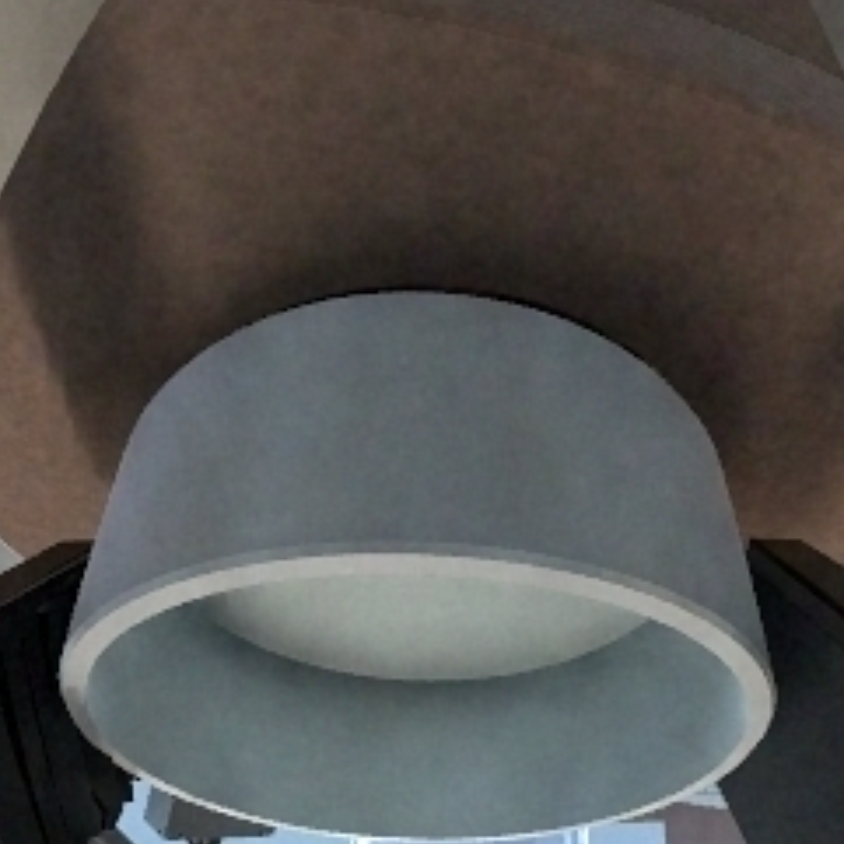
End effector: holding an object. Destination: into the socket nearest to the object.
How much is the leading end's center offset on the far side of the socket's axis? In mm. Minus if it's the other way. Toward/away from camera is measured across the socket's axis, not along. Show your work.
Leading end at (421, 531), socket at (422, 514)
Gap along the axis ≈ 8.1 mm
Pushed straight in, it lands at (422, 476)
Its miss has a component of 37.6 px toward the camera
Scale that way ≈ 4.98 px/mm
Offset = 37.6 / 4.98 = 7.6 mm
Final answer: -7.6

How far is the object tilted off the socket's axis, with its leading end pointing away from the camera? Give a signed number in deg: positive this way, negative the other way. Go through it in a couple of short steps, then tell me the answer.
If it were straight, the object would be seen about 54° from end-on
It's seen about 53° from end-on
Its back end leans 54 - 53 = 1° toward the camera, so its leading end points away from the camera
Final answer: 1

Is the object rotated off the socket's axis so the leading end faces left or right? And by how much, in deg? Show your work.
Leading end at (421, 531)
20 mm back along its center line: (415, 689)
If it were straight, that would be at (418, 691)
The difference has a component of 3.6 px left
At about 9.84 px/mm, that's 3.6 / 9.84 = 0.4 mm
Its back end leans asin(0.4 / 20) = 1° that way, so its leading end points right
Final answer: 1 degree right
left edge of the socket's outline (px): (152, 513)
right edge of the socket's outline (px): (691, 523)
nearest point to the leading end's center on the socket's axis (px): (421, 567)
